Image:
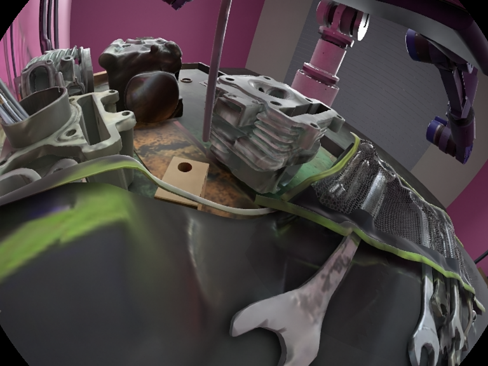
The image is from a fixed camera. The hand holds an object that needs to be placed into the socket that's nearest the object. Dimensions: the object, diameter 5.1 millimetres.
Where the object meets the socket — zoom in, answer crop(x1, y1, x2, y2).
crop(160, 80, 260, 180)
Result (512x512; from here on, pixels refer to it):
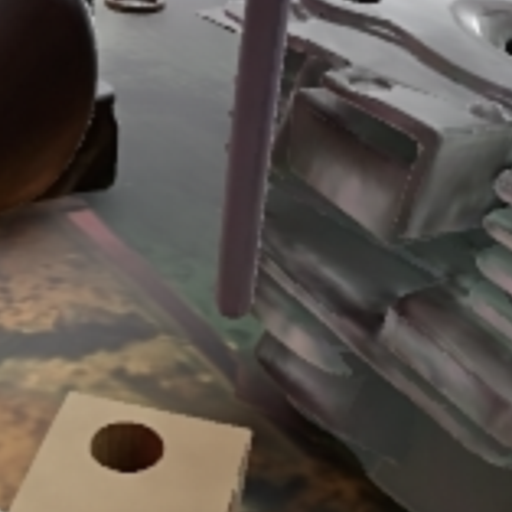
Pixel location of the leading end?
(233, 308)
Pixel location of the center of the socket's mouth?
(127, 446)
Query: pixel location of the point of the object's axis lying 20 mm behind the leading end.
(245, 183)
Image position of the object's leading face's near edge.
(232, 320)
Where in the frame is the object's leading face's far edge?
(233, 296)
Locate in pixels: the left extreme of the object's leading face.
(214, 307)
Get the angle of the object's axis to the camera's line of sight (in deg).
52
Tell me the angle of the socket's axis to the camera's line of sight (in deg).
48
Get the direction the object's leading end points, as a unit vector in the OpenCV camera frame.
[-0.20, 0.63, 0.75]
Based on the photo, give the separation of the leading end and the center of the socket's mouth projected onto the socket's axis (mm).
22.7
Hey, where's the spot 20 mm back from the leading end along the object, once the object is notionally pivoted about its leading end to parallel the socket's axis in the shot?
(254, 177)
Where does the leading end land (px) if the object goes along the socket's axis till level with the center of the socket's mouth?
(214, 434)
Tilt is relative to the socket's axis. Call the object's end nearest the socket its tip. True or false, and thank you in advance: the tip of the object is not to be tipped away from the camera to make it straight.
True
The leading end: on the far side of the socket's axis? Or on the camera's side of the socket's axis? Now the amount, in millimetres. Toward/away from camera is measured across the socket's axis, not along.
4.6 mm to the far side
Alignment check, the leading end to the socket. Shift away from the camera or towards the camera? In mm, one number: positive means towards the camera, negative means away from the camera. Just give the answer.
+4.6
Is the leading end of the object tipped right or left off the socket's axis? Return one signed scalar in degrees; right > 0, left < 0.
+3
